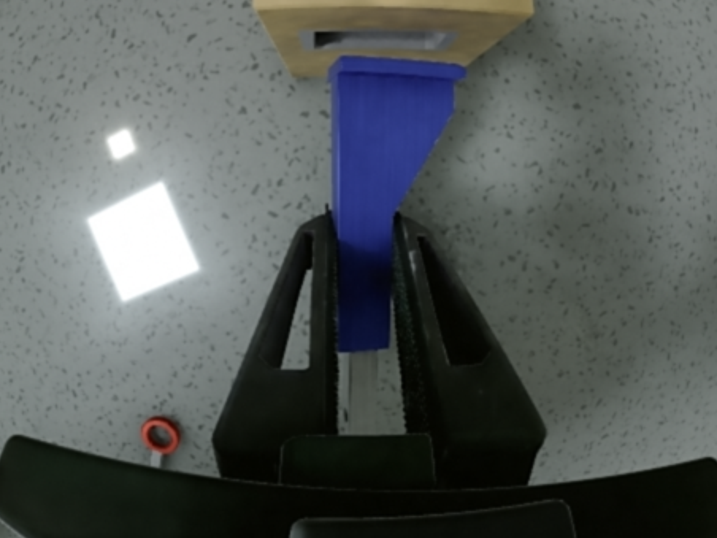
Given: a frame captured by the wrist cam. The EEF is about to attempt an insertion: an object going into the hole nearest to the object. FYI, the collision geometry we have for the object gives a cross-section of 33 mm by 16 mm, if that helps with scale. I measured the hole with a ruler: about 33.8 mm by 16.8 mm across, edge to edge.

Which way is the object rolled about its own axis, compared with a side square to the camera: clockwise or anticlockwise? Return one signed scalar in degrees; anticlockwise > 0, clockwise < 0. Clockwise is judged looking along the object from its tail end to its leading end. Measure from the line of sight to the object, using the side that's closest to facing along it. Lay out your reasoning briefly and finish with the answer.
Across its leading end, its midline runs from [333, 62] to [453, 70]
Square to the camera, that would run from [332, 66] to [460, 66]
So it's rolled about 20° clockwise
=> -20
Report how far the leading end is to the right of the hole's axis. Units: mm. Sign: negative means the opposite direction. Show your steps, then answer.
Leading end at [396, 65], hole at [377, 40]
Gap along the axis ≈ 7.3 mm
Pushed straight in, it lands at [395, 38]
Its miss has a component of 17.9 px to the right
Scale that way ≈ 3.84 px/mm
Offset = 17.9 / 3.84 = 4.7 mm
=> +4.7
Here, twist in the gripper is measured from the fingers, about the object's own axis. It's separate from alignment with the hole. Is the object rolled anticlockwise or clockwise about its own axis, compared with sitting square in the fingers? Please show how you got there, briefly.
Across its leading end, its midline runs from [333, 62] to [453, 70]
Square in the fingers, that would run from [332, 64] to [458, 67]
So it's rolled about 12° clockwise
=> Clockwise
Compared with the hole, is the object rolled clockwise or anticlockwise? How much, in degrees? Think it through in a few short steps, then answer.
Across its leading end, its midline runs from [333, 62] to [453, 70]
Matched to the hole, that would run from [332, 65] to [458, 67]
So it's rolled about 12° clockwise
=> Clockwise, 12°
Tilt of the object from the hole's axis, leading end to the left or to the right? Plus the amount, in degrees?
0°
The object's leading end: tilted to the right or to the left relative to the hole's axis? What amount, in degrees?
0°
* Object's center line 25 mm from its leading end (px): [397, 161]
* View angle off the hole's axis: 74°
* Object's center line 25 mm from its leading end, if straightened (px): [398, 161]
